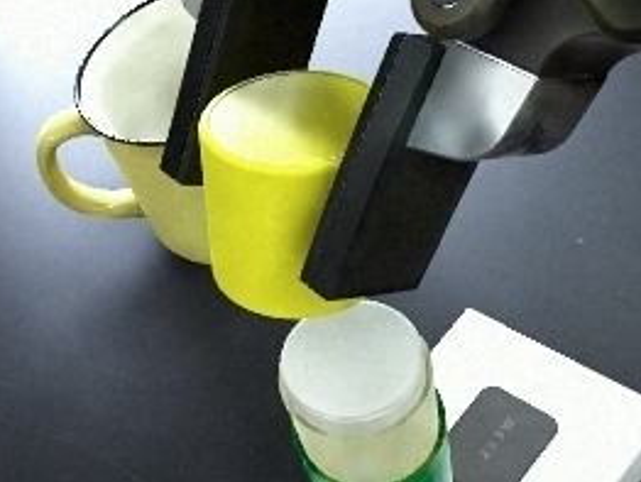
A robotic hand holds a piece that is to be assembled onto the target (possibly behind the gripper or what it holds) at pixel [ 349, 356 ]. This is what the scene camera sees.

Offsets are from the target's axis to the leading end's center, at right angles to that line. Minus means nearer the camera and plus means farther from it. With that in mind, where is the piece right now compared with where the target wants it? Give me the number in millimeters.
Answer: +17 mm
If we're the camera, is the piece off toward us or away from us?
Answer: away from us
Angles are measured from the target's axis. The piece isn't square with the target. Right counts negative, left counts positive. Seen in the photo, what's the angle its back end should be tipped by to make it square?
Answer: 12.5°
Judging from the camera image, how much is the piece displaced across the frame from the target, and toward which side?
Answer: 4 mm toward the left
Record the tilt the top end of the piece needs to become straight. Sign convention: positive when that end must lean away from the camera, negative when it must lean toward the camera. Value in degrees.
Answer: -10.1°
